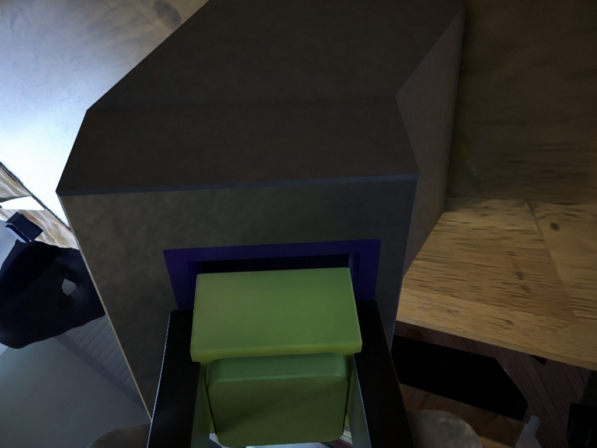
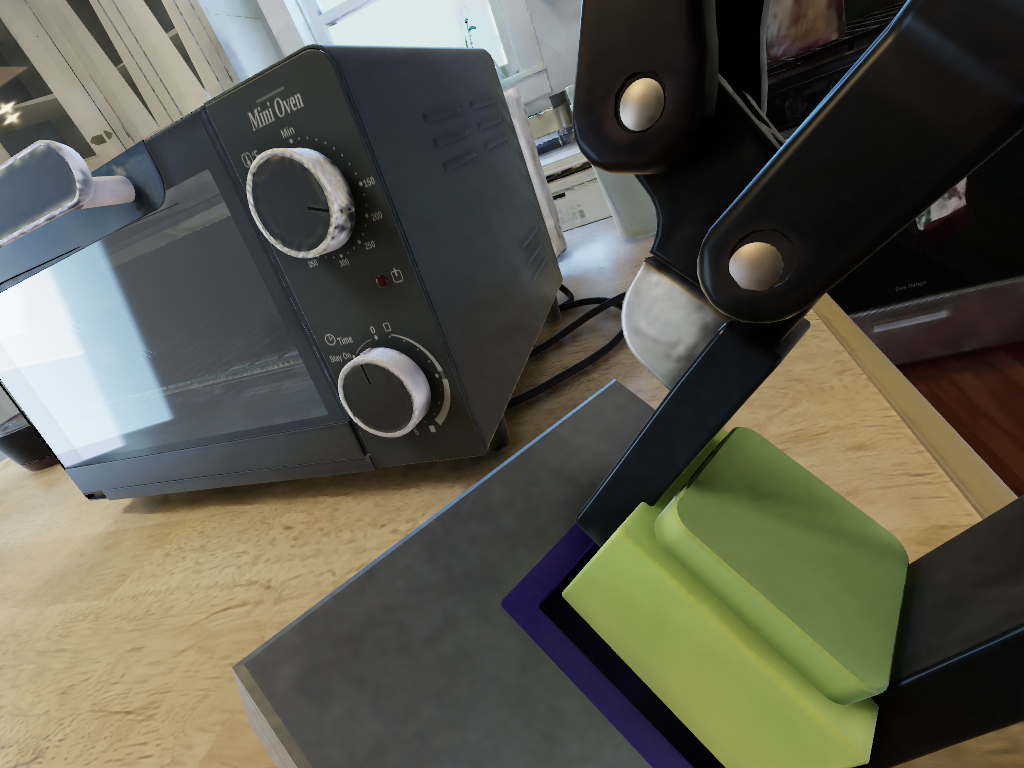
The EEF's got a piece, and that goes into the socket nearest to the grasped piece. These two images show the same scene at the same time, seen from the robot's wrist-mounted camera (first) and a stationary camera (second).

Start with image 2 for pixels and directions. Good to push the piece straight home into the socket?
Yes. It's lined up and straight, so slide it straight in.

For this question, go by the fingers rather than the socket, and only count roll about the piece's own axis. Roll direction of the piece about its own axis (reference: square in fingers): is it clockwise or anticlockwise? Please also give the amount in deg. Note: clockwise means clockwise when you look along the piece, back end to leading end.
0 degrees

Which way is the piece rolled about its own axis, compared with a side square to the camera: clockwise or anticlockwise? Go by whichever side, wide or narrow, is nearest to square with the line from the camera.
Anticlockwise
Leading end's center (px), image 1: [275, 316]
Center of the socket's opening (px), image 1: [277, 311]
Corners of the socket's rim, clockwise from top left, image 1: [185, 262], [360, 253], [352, 351], [208, 359]
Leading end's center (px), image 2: [694, 607]
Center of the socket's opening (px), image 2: [690, 614]
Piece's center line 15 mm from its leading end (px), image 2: [753, 564]
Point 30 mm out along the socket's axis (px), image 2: [824, 515]
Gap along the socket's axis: 0.2 cm
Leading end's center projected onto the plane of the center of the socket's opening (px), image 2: [688, 611]
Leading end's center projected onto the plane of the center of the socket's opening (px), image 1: [275, 311]
